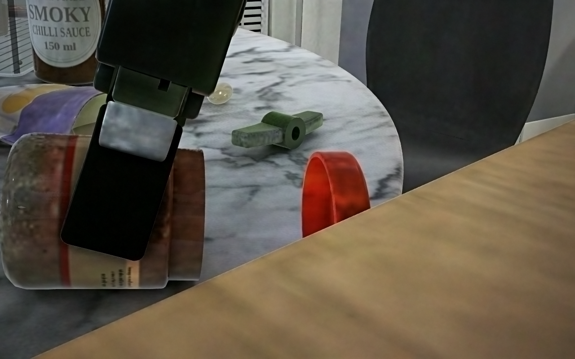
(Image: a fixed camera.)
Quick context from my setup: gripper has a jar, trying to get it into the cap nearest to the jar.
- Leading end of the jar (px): (199, 214)
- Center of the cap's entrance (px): (316, 225)
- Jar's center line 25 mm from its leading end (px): (114, 212)
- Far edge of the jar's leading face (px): (195, 215)
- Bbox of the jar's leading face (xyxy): [194, 149, 205, 280]
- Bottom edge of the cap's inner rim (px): (319, 295)
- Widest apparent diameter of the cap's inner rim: 138 px
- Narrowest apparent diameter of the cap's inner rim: 32 px
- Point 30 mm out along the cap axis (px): (213, 229)
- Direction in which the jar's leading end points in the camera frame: [0.98, 0.03, 0.20]
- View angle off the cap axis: 76.6°
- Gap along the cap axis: 32.9 mm
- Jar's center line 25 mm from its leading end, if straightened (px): (114, 217)
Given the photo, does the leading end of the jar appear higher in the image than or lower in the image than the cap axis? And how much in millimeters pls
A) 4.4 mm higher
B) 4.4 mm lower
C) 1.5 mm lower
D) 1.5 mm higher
A
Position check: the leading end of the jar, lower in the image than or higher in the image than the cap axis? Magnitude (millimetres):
4.4 mm higher
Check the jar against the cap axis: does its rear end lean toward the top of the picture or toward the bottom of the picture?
Up
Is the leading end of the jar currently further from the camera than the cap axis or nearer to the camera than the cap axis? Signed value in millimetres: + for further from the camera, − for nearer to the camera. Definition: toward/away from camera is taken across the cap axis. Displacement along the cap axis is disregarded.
13.7
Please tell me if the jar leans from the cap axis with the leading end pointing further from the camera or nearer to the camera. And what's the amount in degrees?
0.9° further
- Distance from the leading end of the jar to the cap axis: 14.4 mm
